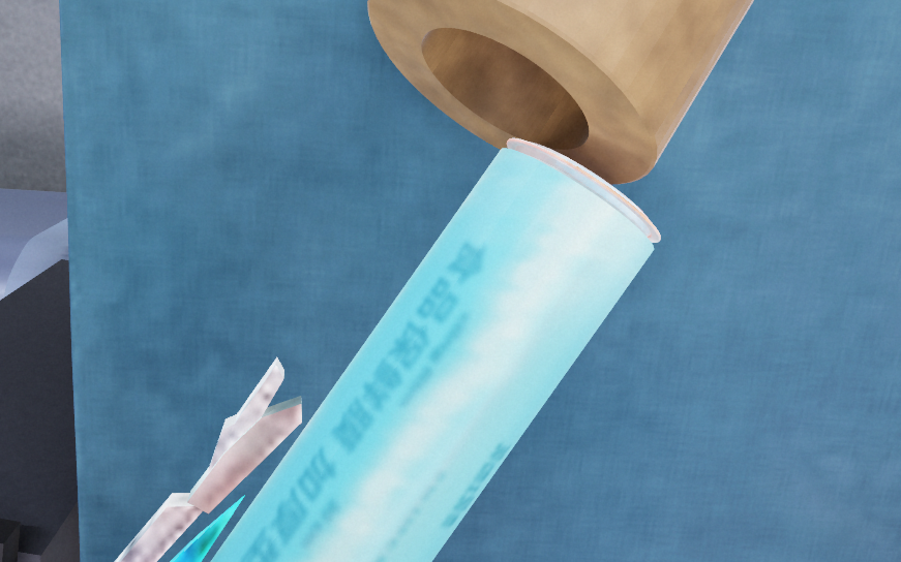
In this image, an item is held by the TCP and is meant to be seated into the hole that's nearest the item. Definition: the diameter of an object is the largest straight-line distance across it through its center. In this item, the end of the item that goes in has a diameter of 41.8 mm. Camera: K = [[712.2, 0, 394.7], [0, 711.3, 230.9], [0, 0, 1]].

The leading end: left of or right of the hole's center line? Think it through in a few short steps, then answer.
Leading end at (585, 185), hole at (502, 92)
Gap along the axis ≈ 7.2 mm
Pushed straight in, it lands at (600, 160)
Its miss has a component of 119.1 px right
Scale that way ≈ 4.3 px/mm
Offset = 119.1 / 4.3 = 27.7 mm
So: right
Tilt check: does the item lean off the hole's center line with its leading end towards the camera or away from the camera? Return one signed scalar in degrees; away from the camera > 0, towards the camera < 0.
-9
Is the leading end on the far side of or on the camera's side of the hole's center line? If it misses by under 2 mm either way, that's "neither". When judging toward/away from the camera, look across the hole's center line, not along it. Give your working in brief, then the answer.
Leading end at (585, 185), hole at (502, 92)
Gap along the axis ≈ 7.2 mm
Pushed straight in, it lands at (600, 160)
Its miss has a component of 7.7 px away from the camera
Scale that way ≈ 1.63 px/mm
Offset = 7.7 / 1.63 = 4.7 mm
So: far side
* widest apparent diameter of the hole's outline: 193 px
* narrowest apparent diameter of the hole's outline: 75 px
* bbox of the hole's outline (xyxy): [421, 27, 588, 149]
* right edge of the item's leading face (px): (660, 236)
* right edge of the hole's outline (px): (585, 142)
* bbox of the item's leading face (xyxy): [511, 133, 664, 236]
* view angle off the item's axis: 80°
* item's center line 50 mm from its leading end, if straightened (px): (472, 367)
